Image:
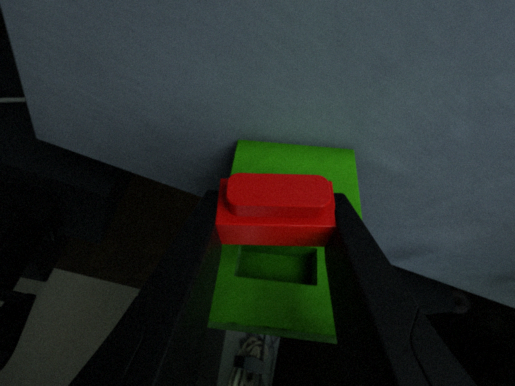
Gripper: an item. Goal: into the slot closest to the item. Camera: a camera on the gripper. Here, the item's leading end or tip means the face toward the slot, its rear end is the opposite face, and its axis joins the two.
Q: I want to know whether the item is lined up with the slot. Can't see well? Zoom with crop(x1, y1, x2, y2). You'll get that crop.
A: crop(190, 130, 370, 310)
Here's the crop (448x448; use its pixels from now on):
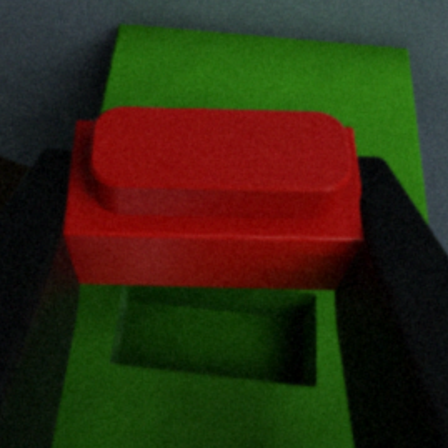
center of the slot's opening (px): (216, 327)
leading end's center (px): (205, 234)
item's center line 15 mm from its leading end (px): (212, 178)
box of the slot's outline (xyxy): [109, 273, 316, 387]
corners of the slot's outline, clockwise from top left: (124, 273), (315, 293), (316, 387), (109, 363)
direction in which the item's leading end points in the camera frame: [0.00, 0.51, 0.86]
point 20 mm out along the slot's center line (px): (225, 280)
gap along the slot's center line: 33.6 mm
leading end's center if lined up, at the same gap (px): (233, 238)
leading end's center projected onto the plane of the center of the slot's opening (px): (195, 323)

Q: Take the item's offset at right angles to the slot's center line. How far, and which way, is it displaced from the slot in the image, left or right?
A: 3.6 mm left

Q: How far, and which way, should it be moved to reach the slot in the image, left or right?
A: 3.6 mm right

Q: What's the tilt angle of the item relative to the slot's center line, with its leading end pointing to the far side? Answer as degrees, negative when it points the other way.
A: 3

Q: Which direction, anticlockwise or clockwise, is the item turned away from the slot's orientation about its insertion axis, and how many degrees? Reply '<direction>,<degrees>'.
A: anticlockwise,5
